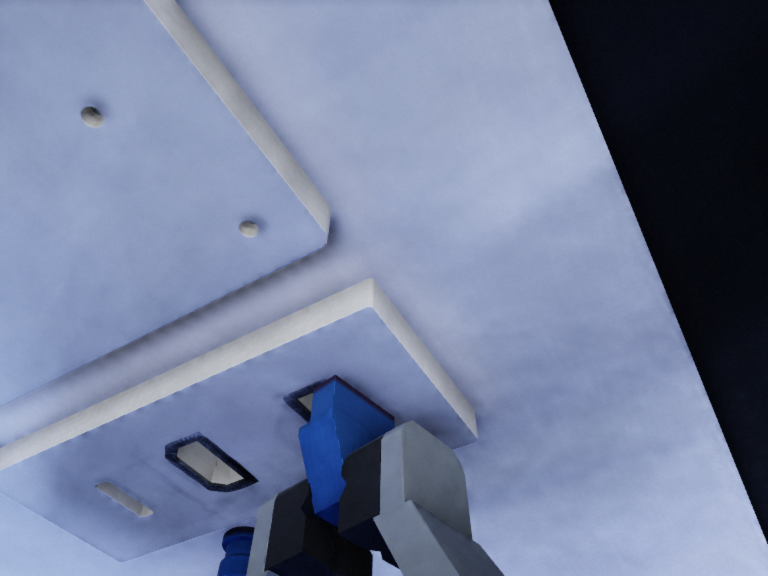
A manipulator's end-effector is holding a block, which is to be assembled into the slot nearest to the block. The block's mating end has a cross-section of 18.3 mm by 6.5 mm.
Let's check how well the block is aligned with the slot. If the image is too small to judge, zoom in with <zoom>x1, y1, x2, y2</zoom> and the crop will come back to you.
<zoom>260, 280, 480, 500</zoom>
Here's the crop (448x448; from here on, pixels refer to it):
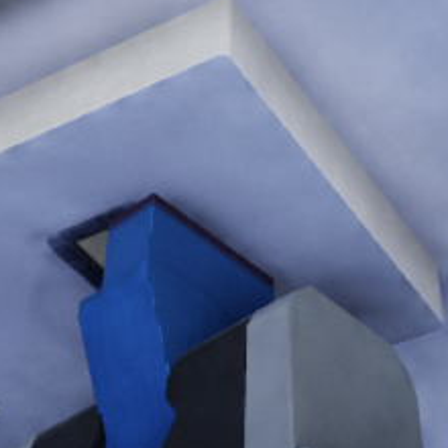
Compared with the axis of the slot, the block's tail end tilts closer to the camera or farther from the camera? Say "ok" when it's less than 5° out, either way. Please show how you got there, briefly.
If it were straight, the block would be seen about 50° from end-on
It's seen about 49° from end-on
Its tail end leans 50 - 49 = 1° closer to the camera, so its leading end points farther from the camera
Answer: ok
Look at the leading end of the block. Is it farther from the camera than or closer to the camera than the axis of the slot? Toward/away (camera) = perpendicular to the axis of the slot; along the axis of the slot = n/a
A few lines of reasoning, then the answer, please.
Leading end at x=193, y=251, slot at x=150, y=281
Gap along the axis ≈ 4.0 mm
Pushed straight in, it lands at x=194, y=222
Its miss has a component of 62.0 px closer to the camera
Scale that way ≈ 5.97 px/mm
Offset = 62.0 / 5.97 = 10.4 mm
Answer: Closer
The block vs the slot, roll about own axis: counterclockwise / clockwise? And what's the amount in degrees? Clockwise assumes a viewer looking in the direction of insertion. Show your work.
Across its leading end, its midline runs from x=130, y=207 to x=251, y=292
Matched to the slot, that would run from x=144, y=199 to x=238, y=299
So it's rolled about 11° counterclockwise
Answer: Counterclockwise, 11°
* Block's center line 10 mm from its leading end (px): x=190, y=329
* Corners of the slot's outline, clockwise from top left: x=71, y=244, x=130, y=220, x=225, y=317, x=169, y=338
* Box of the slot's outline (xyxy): [71, 220, 225, 338]
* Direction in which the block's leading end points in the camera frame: [-0.01, -0.63, 0.78]
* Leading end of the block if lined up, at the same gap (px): x=148, y=310
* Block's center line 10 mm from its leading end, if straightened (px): x=189, y=330
